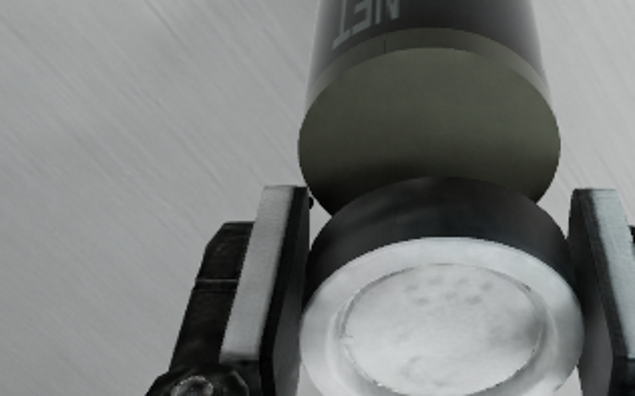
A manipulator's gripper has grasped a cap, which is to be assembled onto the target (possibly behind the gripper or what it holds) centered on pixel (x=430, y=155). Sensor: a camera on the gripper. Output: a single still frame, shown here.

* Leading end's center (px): (440, 277)
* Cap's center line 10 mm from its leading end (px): (441, 330)
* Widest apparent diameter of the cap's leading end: 267 px
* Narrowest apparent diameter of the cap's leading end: 187 px
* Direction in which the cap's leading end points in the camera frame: [-0.06, -0.54, 0.84]
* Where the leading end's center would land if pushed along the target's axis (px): (439, 220)
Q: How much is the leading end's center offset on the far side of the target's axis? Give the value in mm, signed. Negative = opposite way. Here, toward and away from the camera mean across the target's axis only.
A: 14.0
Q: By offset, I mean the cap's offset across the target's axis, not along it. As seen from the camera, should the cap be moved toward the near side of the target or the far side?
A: near
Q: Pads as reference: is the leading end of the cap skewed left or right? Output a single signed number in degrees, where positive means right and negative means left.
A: -1
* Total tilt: 1 degree
